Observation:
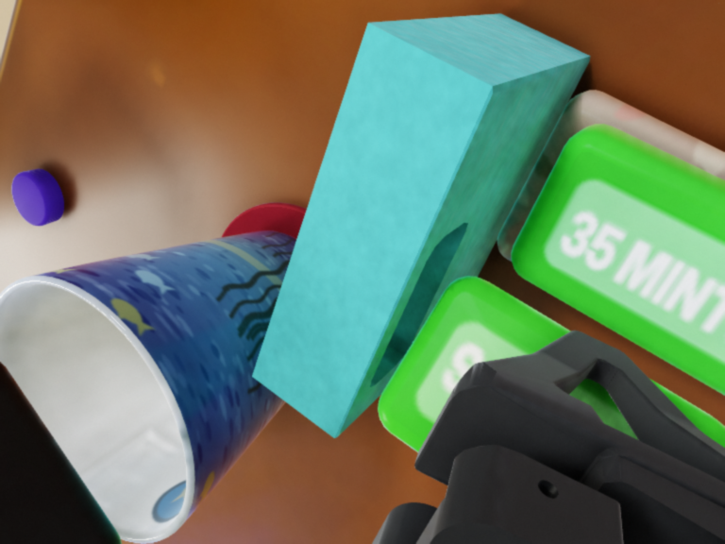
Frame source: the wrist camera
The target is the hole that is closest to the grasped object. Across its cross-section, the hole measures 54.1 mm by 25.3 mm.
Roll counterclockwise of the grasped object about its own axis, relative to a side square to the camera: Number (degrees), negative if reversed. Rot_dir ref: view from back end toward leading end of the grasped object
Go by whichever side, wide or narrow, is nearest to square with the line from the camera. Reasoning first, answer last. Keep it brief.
Across its leading end, its midline runs from [378, 404] to [457, 276]
Square to the camera, that would run from [376, 405] to [458, 278]
So it's rolled about 8° counterclockwise
So: +8
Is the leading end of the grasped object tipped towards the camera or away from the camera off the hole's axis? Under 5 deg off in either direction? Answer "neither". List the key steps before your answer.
Leading end at [417, 341]
10 mm back along its center line: [447, 361]
If it were straight, that would be at [447, 361]
The difference has a component of 0.0 px towards the camera
At about 0.46 px/mm, that's 0.0 / 0.46 = 0.0 mm
Its back end leans asin(0.0 / 10) = 0° that way
So: neither
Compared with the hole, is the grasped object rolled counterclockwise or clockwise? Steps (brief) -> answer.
Across its leading end, its midline runs from [378, 404] to [457, 276]
Matched to the hole, that would run from [392, 394] to [445, 281]
So it's rolled about 28° clockwise
So: clockwise
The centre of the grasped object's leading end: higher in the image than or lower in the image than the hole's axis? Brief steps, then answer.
Leading end at [417, 341], hole at [417, 307]
Gap along the axis ≈ 5.2 mm
Pushed straight in, it lands at [402, 331]
Its miss has a component of 28.6 px down in the image
Scale that way ≈ 3.52 px/mm
Offset = 28.6 / 3.52 = 8.1 mm
So: lower
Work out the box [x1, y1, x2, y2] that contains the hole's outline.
[365, 216, 473, 394]
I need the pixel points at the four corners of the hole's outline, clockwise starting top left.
[434, 243], [473, 216], [404, 357], [365, 394]
